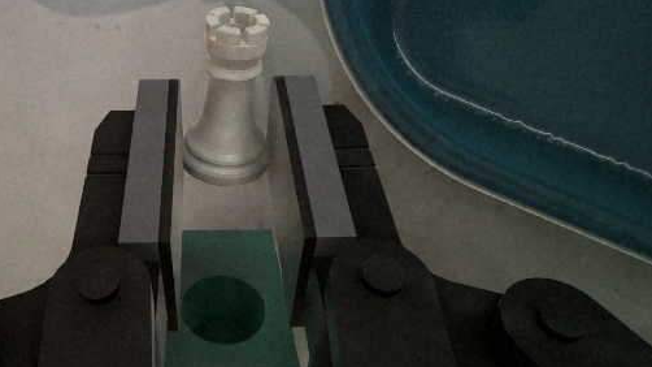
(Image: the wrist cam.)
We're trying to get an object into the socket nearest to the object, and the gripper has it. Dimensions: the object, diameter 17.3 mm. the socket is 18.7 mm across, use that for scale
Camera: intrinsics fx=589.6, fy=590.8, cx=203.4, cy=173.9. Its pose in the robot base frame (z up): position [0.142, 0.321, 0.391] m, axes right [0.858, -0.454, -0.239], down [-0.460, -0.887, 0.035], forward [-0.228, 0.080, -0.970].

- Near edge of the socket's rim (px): [220, 343]
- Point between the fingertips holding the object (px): [226, 143]
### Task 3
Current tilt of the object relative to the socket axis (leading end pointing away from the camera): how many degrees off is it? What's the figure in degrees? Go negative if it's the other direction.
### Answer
0
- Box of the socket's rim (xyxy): [180, 275, 265, 344]
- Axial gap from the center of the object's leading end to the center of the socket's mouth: 3.5 cm
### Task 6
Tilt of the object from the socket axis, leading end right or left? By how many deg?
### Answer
Left, 1°
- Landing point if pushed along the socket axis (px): [213, 281]
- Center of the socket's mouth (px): [223, 308]
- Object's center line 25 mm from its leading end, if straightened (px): [233, 39]
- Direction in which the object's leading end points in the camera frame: [-0.06, 0.78, 0.63]
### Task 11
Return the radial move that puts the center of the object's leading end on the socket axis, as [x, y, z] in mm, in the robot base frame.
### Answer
[0.9, -5.6, 5.3]
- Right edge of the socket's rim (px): [265, 312]
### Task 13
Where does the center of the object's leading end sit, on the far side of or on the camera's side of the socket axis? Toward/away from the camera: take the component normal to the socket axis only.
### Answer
Far side
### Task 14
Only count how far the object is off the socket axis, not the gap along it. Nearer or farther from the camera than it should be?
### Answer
farther
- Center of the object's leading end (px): [223, 159]
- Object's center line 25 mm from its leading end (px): [235, 40]
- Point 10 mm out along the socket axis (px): [226, 277]
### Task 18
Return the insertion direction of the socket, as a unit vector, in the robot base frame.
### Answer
[-0.54, -0.62, -0.56]
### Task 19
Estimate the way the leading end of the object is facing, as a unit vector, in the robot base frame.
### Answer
[-0.55, -0.61, -0.57]
